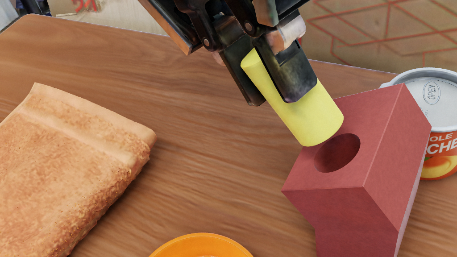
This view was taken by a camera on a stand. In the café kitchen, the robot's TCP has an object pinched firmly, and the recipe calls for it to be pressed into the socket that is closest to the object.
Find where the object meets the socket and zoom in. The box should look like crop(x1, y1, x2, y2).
crop(280, 80, 390, 190)
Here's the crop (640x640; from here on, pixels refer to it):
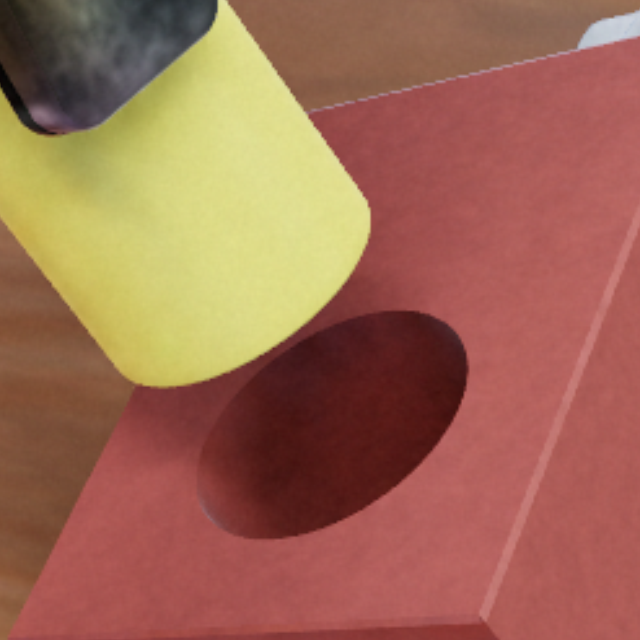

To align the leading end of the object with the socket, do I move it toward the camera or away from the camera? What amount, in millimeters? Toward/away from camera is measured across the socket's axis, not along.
Toward, 3 mm

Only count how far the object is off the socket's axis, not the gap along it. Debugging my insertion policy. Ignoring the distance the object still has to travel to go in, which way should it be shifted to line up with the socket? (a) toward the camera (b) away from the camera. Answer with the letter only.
a

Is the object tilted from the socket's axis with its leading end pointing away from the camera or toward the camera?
Toward

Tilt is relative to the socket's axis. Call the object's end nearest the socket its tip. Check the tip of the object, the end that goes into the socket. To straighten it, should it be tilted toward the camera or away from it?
Away from it
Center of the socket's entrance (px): (328, 422)
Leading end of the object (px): (239, 284)
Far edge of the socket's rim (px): (277, 356)
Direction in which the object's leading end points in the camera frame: [0.60, 0.72, 0.35]
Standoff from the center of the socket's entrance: 18 mm
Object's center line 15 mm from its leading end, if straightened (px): (158, 178)
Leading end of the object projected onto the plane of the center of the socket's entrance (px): (330, 401)
